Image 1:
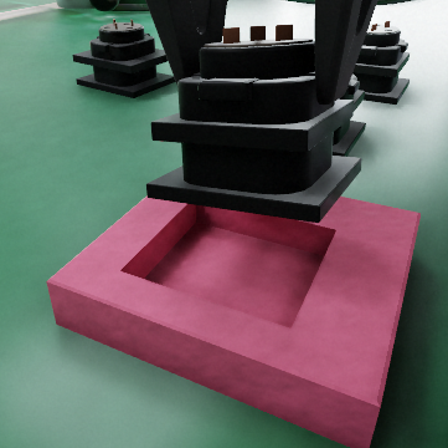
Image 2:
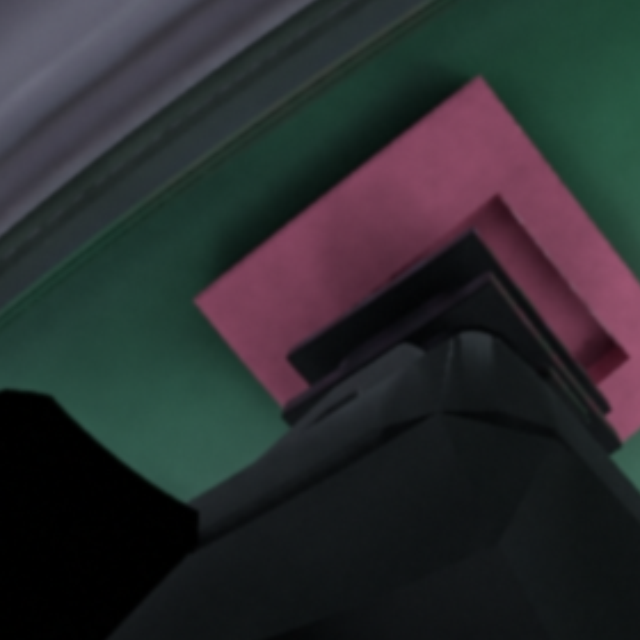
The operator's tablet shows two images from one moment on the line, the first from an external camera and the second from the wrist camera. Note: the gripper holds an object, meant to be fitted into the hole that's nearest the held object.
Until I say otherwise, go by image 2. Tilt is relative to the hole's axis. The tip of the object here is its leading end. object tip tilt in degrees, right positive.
5.8

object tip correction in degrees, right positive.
-5.8

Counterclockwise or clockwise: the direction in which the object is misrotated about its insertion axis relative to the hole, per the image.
clockwise

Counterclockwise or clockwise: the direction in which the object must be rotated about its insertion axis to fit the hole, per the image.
counterclockwise

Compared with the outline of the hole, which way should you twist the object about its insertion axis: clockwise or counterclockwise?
Twist it counterclockwise.

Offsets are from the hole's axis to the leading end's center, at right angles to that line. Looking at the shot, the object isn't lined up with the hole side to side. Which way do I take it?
Right

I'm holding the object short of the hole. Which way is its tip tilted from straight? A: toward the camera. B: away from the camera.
A

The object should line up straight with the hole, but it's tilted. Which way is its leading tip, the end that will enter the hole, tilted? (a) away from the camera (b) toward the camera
b
